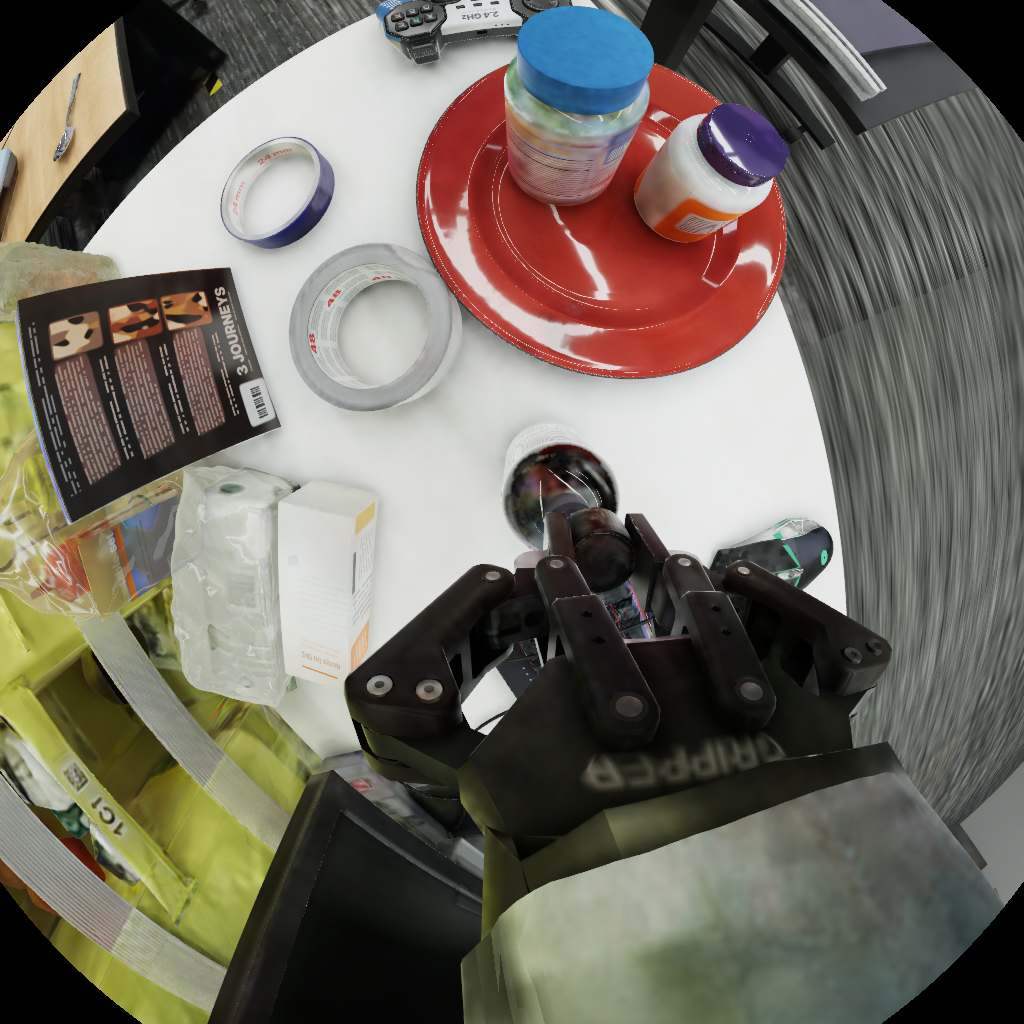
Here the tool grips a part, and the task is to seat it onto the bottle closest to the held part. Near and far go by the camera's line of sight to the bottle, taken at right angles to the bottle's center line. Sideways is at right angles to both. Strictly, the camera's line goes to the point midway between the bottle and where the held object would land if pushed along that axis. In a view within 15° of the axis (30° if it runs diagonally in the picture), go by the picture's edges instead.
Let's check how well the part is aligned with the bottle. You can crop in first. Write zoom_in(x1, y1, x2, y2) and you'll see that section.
zoom_in(510, 470, 650, 610)
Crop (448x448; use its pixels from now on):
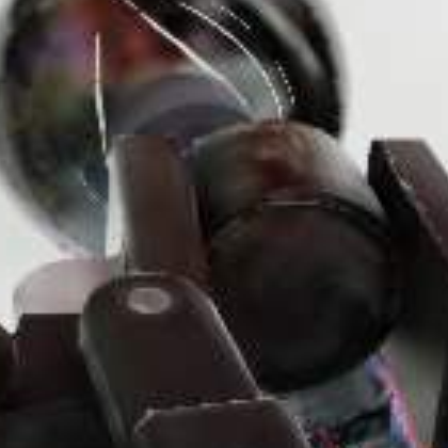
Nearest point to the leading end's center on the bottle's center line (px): [207, 210]
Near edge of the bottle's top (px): [165, 109]
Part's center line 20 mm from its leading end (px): [292, 301]
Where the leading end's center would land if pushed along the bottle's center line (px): [250, 193]
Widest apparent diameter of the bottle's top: 172 px
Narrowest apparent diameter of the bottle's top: 160 px
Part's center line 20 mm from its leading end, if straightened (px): [292, 284]
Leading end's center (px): [261, 217]
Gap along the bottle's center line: 8.3 mm

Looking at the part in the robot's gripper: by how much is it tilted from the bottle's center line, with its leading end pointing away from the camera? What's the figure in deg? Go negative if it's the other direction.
-6

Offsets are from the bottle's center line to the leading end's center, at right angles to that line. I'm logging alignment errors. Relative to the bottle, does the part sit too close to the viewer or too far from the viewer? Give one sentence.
It sits too far from the viewer.

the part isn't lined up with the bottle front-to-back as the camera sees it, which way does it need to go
forward, toward the camera
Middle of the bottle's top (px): [198, 186]
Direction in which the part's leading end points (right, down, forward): [-0.01, -0.41, 0.91]
